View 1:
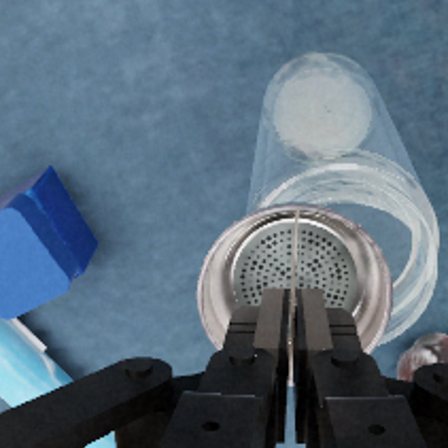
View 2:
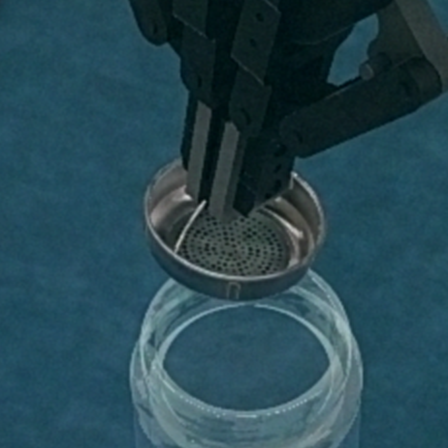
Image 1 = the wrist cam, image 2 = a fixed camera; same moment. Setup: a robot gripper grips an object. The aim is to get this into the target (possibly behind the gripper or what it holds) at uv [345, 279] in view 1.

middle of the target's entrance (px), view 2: (245, 333)
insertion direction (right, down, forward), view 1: [0.01, -0.53, 0.85]
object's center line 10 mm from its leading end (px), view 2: (233, 225)
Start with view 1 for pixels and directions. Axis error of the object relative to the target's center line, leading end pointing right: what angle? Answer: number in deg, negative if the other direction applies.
-1
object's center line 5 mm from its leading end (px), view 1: (294, 287)
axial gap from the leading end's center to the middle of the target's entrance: 16 mm
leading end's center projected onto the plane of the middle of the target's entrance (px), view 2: (228, 281)
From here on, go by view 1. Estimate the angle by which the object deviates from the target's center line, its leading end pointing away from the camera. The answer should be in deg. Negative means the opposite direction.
+12
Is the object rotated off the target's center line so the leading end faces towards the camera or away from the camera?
away
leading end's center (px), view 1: (294, 281)
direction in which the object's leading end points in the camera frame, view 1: [0.01, -0.34, 0.94]
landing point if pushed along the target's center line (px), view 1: (294, 253)
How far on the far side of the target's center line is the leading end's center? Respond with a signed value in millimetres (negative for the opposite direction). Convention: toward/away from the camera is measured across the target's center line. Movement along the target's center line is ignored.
-11
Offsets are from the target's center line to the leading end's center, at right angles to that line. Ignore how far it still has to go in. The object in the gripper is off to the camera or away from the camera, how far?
To the camera, 11 mm.
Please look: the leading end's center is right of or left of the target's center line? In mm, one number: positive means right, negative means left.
-15
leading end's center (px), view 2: (228, 249)
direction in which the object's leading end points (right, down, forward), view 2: [-0.13, 0.66, 0.74]
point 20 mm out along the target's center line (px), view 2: (245, 292)
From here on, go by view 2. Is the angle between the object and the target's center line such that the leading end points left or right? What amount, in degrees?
left, 8°
